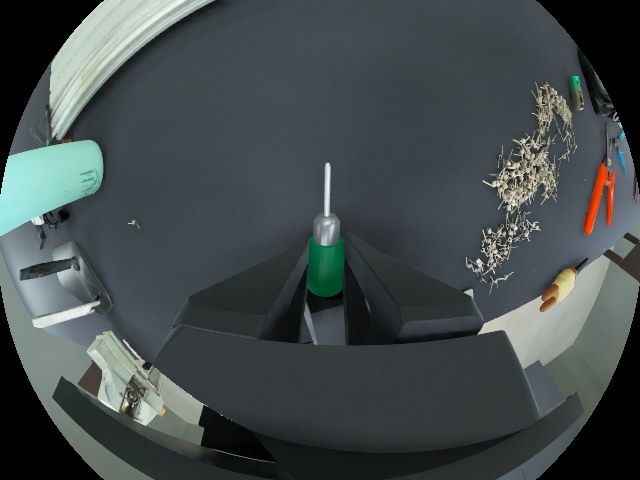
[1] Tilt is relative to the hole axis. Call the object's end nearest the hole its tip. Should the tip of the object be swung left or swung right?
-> It should be swung right.

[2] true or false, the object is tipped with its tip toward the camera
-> false

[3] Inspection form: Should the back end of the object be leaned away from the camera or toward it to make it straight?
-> The back end should be leaned 3° away from the camera.

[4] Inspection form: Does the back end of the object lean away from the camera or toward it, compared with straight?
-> The back end leans 3° toward the camera.

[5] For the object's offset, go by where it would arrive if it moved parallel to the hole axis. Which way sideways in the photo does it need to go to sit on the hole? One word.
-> right
